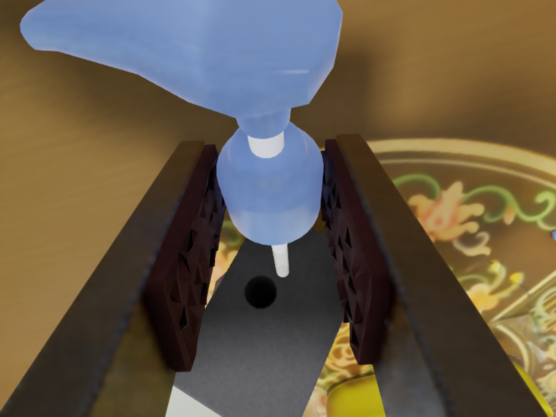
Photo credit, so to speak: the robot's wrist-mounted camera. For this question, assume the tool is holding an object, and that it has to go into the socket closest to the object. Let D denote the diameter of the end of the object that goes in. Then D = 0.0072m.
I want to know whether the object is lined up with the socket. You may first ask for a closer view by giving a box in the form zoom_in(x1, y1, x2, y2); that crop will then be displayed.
zoom_in(230, 230, 340, 340)
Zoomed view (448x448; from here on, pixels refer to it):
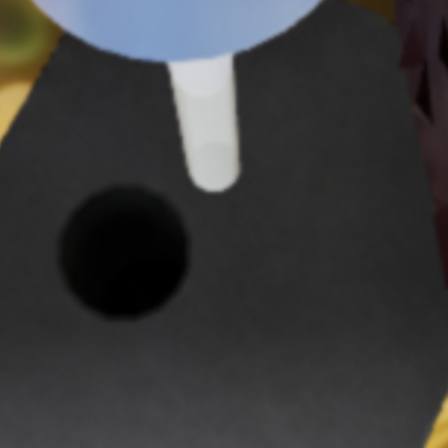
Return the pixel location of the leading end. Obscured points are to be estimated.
[214, 166]
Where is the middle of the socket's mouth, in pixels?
[124, 251]
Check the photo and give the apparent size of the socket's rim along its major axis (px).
130
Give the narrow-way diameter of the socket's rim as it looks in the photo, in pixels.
124
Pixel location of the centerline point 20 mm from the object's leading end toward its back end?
[205, 98]
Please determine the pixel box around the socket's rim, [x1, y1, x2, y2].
[61, 188, 186, 316]
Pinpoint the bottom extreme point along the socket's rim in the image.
[122, 317]
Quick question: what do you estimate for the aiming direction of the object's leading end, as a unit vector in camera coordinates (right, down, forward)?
[0.05, 0.43, 0.90]
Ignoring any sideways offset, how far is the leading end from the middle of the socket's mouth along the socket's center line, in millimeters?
Unclear from nearly end-on: about 0 to 10 mm. A side view would help.
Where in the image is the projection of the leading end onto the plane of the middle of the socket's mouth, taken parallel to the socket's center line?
[215, 175]
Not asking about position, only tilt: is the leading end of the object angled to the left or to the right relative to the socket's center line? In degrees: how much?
0°
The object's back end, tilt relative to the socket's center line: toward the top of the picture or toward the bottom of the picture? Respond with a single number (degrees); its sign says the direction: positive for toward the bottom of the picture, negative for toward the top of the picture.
-2
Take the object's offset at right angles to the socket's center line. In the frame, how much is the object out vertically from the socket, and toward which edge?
7.0 mm, toward the top edge
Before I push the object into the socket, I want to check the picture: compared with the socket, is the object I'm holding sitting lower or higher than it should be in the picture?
higher
